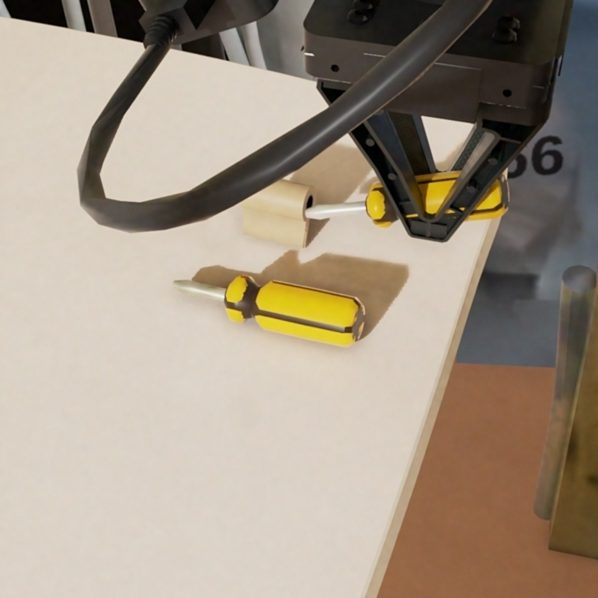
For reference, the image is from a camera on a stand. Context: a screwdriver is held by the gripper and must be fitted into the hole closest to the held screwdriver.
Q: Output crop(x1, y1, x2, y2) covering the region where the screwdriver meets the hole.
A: crop(260, 150, 400, 290)
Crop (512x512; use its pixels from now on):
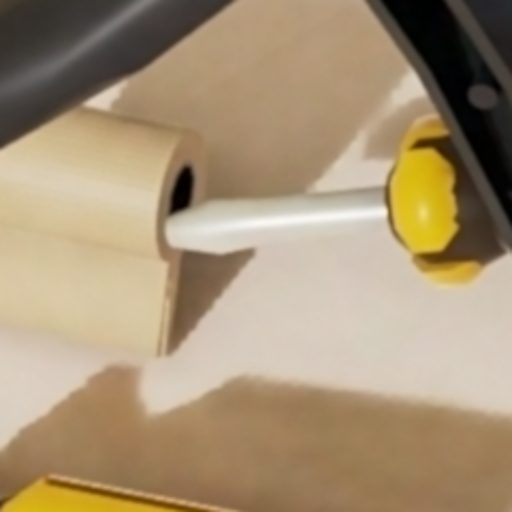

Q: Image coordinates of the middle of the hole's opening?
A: x=181, y=196

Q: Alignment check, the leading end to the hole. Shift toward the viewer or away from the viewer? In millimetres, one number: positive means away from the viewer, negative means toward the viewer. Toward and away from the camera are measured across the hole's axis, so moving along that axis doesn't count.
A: 4.1

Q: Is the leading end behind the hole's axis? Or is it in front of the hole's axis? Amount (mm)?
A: 4.1 mm in front

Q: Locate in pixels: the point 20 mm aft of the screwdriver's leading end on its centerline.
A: x=355, y=210

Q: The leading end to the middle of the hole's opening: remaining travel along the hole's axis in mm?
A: 1.2 mm

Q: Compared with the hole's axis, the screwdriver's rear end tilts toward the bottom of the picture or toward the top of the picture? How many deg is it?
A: 17° up

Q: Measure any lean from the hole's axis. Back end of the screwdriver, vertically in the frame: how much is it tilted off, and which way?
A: 17°, up

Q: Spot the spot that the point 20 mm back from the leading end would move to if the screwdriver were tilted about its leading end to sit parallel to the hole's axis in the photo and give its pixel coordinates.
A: x=358, y=272

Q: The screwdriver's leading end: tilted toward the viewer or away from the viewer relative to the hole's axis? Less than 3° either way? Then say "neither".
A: away

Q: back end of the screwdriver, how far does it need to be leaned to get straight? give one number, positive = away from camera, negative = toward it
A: +7°

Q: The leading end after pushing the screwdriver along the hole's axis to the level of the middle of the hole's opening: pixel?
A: x=161, y=228

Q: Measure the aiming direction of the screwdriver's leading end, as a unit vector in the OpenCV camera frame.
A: [-0.90, 0.07, 0.43]

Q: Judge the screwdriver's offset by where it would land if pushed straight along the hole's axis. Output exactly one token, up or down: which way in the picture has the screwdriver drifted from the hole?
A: down

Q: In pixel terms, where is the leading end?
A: x=172, y=231

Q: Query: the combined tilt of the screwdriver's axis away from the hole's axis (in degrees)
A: 18
